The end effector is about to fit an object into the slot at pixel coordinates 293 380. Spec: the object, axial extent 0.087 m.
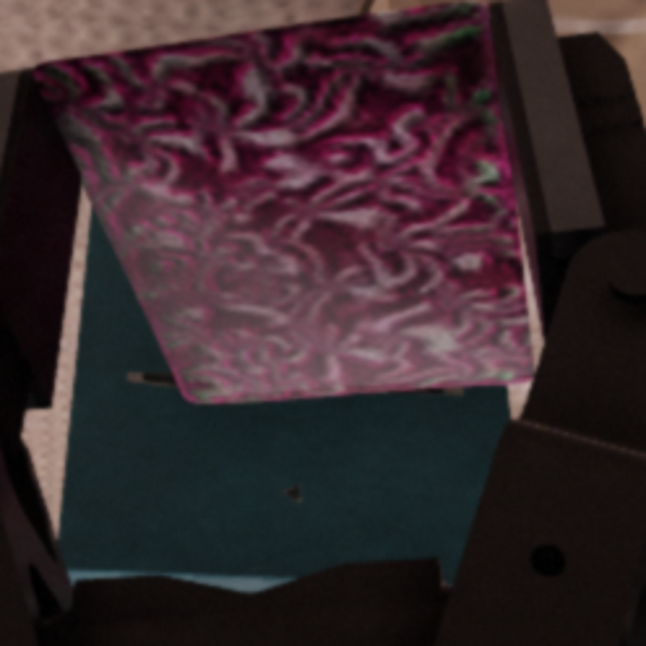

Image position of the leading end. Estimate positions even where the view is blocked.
[356, 393]
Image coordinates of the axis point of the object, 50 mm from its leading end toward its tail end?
[303, 214]
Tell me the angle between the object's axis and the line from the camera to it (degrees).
29 degrees
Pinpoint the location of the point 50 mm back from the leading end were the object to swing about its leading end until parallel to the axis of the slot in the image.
[375, 233]
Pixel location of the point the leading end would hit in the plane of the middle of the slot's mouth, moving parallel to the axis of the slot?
[345, 484]
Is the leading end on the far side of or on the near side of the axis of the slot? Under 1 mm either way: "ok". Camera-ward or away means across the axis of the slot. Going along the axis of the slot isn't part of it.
Near side
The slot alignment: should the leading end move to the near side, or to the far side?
Far side
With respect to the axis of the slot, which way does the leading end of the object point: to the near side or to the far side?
Near side
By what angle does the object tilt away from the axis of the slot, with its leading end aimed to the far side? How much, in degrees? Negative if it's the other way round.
-3
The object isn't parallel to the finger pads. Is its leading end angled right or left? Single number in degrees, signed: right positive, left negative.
0
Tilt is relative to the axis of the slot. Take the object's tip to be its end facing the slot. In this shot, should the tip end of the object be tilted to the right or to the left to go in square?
It should be tilted to the left.
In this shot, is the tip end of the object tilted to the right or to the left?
It's tilted to the right.
